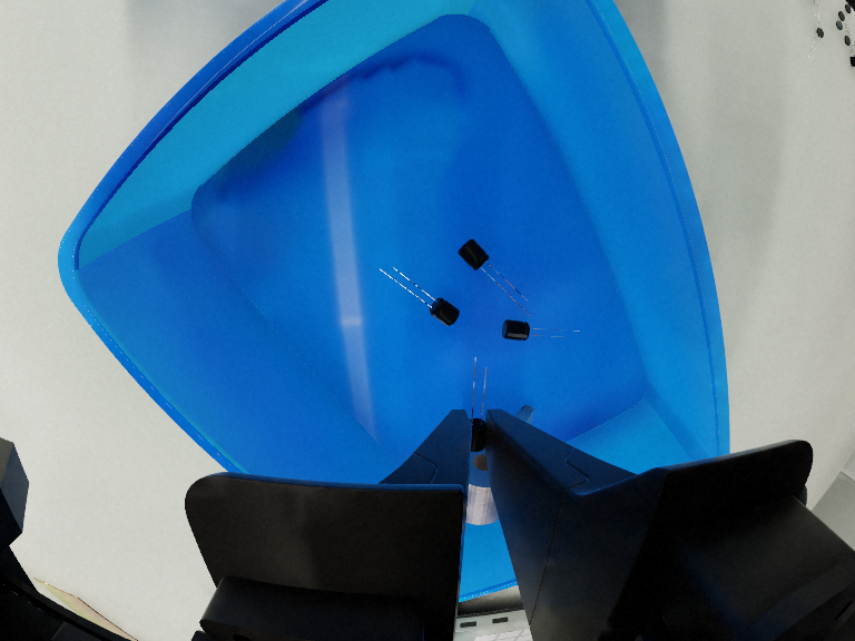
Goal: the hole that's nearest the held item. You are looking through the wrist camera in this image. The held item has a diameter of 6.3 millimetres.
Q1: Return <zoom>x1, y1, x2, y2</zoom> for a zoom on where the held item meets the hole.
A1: <zoom>390, 350, 630, 590</zoom>
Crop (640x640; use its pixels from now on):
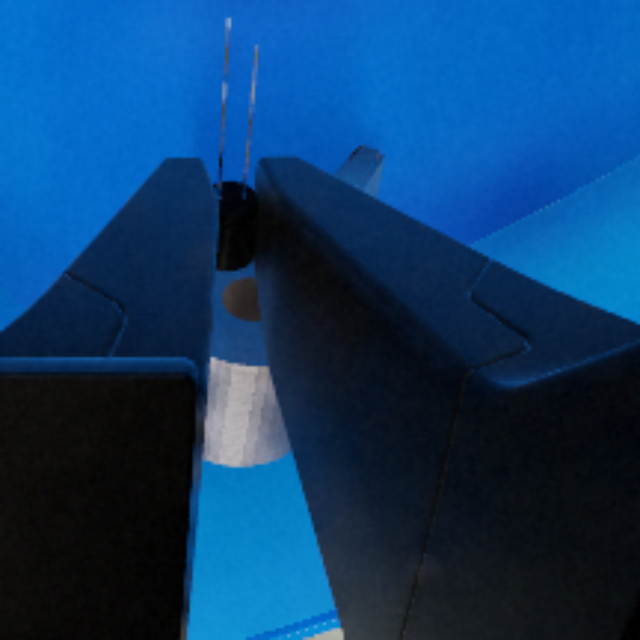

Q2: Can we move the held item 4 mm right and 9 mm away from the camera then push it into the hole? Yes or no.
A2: Yes. It's already straight, so go ahead.
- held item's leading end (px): [225, 253]
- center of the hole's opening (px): [252, 299]
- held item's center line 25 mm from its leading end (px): [245, 57]
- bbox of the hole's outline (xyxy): [221, 277, 281, 321]
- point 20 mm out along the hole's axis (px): [268, 174]
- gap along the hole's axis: 16 mm
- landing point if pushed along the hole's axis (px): [214, 350]
